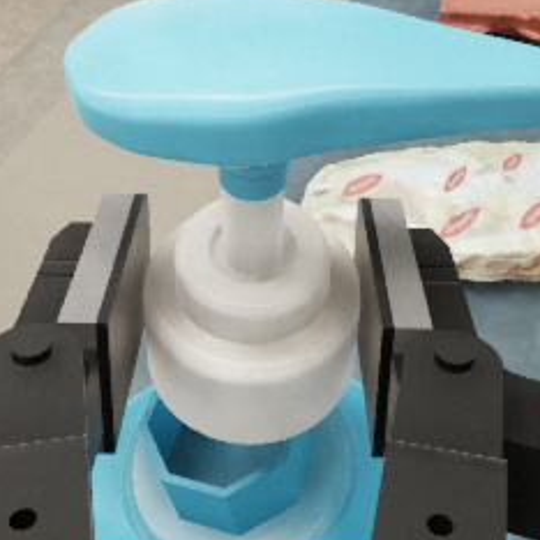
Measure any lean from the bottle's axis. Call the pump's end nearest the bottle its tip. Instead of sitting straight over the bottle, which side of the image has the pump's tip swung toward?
Left
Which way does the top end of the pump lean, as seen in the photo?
Right
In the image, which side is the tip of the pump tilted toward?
Left
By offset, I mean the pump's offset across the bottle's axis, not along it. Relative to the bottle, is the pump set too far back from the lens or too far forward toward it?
Too far back from the lens, 2.4 mm.
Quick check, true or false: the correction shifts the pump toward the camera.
True
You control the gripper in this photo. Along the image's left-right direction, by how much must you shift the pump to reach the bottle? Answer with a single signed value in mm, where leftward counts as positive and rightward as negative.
+8.4 mm
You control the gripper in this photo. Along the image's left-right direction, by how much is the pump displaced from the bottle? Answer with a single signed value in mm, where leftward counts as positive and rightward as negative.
-8.4 mm
